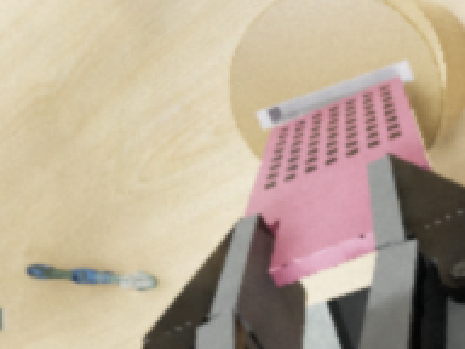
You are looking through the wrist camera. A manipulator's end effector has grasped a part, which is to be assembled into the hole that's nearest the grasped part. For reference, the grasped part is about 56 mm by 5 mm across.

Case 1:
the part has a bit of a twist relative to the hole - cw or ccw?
ccw

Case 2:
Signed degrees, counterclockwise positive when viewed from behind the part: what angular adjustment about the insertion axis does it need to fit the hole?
-2

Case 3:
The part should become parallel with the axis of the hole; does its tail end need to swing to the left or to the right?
left

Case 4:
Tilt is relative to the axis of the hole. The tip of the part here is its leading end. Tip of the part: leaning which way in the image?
Left

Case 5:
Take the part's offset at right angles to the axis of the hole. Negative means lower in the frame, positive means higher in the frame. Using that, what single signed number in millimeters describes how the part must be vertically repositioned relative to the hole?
+1.7 mm

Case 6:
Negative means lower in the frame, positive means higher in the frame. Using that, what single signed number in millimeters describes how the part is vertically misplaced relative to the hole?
-1.7 mm
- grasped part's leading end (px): [336, 105]
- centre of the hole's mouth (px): [331, 96]
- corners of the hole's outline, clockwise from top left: [266, 109], [395, 65], [401, 82], [273, 125]
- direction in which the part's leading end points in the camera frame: [0.05, -0.29, 0.95]
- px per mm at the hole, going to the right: 2.4
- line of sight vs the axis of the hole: 19°

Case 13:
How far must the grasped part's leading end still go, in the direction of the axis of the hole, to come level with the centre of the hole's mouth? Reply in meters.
Can't tell exactly from this far: about 0.0000 to 0.0120 m. A closer look would settle it.
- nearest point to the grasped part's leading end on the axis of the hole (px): [328, 101]
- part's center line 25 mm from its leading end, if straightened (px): [324, 125]
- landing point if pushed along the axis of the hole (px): [339, 100]
